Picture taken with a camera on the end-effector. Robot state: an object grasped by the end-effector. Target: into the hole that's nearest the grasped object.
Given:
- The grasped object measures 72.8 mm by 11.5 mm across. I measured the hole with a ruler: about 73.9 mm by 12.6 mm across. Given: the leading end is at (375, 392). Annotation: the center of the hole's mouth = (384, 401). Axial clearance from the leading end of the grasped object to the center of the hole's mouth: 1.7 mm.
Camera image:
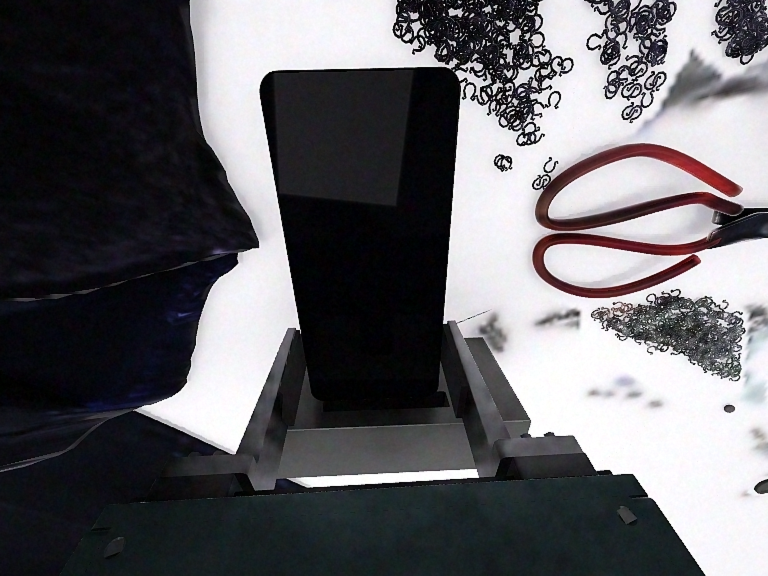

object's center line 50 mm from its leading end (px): (372, 321)
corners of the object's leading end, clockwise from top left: (320, 387), (429, 382), (432, 397), (317, 402)
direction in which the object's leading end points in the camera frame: [0.02, 0.89, 0.46]
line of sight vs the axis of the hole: 44.9°
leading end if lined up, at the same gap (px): (384, 398)
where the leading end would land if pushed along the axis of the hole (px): (375, 394)
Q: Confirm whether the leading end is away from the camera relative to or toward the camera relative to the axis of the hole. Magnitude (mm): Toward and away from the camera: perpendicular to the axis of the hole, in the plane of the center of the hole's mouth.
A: away, 5.5 mm
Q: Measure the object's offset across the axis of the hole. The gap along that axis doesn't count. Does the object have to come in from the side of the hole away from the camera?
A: Yes
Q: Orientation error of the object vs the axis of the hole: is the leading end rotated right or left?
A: right
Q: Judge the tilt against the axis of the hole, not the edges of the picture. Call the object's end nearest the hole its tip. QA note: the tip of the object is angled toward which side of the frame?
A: Right
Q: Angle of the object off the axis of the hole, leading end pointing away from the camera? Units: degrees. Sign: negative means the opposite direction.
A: 1.9
